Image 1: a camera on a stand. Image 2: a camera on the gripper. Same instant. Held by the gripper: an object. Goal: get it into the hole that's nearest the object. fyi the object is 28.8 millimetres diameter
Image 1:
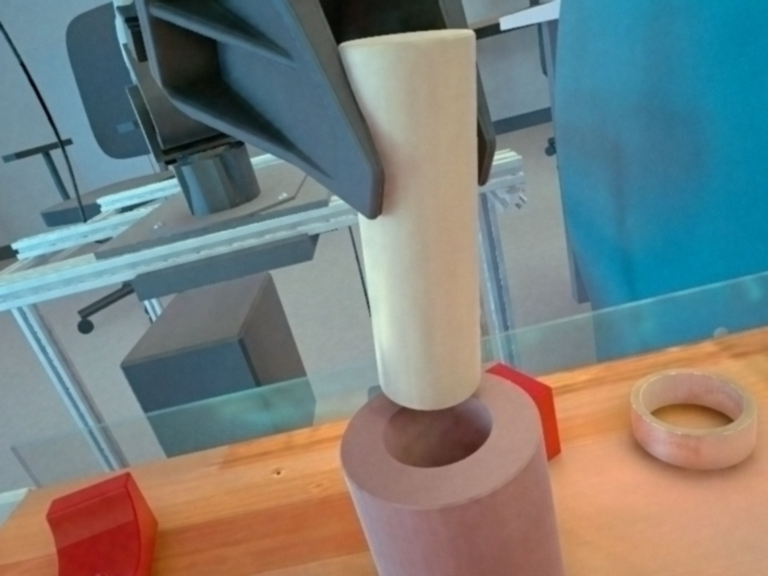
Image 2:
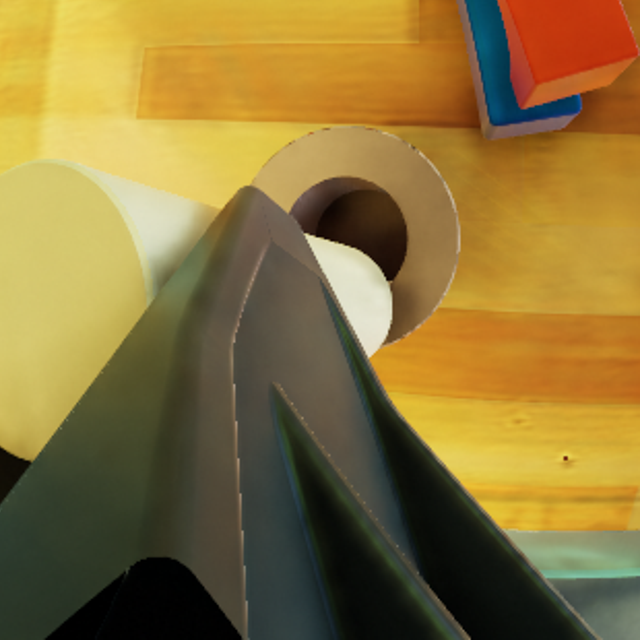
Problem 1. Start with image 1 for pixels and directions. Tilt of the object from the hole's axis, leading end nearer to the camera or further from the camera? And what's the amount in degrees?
5° further
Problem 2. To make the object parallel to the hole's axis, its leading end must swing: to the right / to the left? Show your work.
Leading end at (429, 377)
50 mm back along its center line: (417, 213)
If it were straight, that would be at (388, 213)
The difference has a component of 27.7 px to the right
At about 4.06 px/mm, that's 27.7 / 4.06 = 6.8 mm
Its rear end leans asin(6.8 / 50) = 8° that way, so its leading end points to the left
Answer: right
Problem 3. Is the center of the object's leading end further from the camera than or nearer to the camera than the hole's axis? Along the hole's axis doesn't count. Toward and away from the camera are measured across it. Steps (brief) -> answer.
Leading end at (429, 377), hole at (436, 427)
Gap along the axis ≈ 5.3 mm
Pushed straight in, it lands at (433, 392)
Its miss has a component of 33.9 px further from the camera
Scale that way ≈ 2.21 px/mm
Offset = 33.9 / 2.21 = 15.3 mm
Answer: further
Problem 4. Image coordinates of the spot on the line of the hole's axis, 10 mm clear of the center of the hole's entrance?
(428, 396)
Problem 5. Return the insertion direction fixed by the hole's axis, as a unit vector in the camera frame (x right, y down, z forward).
[0.24, 0.89, 0.39]
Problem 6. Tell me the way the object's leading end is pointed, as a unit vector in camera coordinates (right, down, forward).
[0.10, 0.88, 0.47]
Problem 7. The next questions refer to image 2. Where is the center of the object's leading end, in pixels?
(330, 308)
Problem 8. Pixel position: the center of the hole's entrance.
(344, 240)
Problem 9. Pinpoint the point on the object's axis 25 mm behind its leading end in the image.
(288, 310)
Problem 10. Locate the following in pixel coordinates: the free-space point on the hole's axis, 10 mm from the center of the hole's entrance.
(336, 240)
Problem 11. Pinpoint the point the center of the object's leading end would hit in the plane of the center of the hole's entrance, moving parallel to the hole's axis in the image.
(334, 305)
